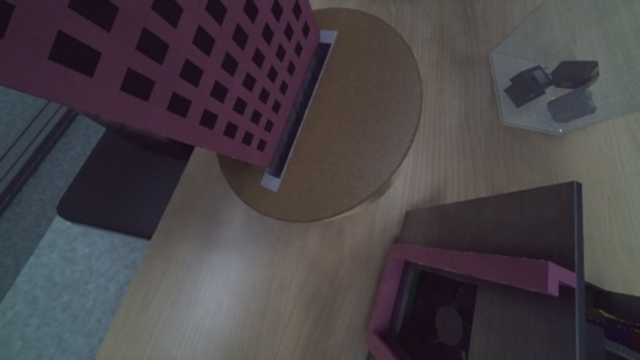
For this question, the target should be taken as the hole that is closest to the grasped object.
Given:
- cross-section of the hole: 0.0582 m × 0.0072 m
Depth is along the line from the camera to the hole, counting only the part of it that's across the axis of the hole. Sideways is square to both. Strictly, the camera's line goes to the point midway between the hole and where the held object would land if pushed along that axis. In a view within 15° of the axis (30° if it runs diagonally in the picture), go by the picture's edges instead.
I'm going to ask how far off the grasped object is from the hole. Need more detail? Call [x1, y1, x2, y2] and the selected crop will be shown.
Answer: [180, 0, 410, 230]
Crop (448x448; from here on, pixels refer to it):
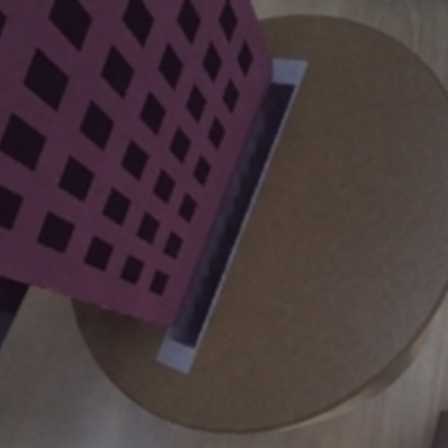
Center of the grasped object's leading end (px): [218, 199]
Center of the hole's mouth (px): [230, 213]
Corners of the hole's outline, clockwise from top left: [266, 81], [296, 84], [194, 349], [167, 337]
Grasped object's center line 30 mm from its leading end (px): [114, 83]
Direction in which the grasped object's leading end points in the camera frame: [0.31, 0.12, 0.94]
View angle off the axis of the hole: 37°
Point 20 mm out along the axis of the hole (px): [176, 153]
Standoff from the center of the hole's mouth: 2 mm
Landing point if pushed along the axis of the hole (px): [223, 205]
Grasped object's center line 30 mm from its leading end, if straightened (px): [111, 83]

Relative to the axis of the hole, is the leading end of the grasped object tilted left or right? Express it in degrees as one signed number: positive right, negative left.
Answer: -1

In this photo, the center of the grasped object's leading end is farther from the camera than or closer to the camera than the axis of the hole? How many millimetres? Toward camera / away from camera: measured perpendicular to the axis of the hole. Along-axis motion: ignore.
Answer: Farther, 3 mm

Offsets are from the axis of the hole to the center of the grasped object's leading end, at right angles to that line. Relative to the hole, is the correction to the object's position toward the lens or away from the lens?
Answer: Toward the lens
